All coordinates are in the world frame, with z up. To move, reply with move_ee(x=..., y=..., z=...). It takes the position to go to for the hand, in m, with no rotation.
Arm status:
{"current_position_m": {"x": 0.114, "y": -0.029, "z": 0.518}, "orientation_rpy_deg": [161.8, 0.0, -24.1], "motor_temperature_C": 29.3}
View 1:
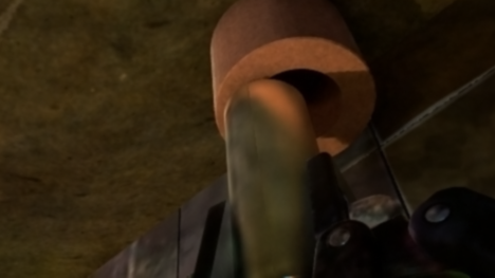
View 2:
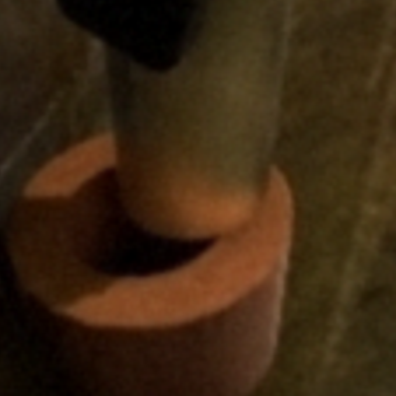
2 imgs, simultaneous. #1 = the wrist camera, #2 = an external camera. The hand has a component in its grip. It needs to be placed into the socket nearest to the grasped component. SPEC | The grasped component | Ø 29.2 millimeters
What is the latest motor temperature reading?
29.3 C

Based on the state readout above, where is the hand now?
{"x": 0.114, "y": -0.029, "z": 0.518}

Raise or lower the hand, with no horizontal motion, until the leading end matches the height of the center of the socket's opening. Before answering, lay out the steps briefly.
Now at {"x": 0.114, "y": -0.029, "z": 0.518}
Move by {"x": 0.000, "y": 0.000, "z": -0.001}
x: 0.114 + 0.000 = 0.114
y: -0.029 + 0.000 = -0.029
z: 0.518 - 0.001 = 0.517
=> move_ee(x=0.114, y=-0.029, z=0.517)
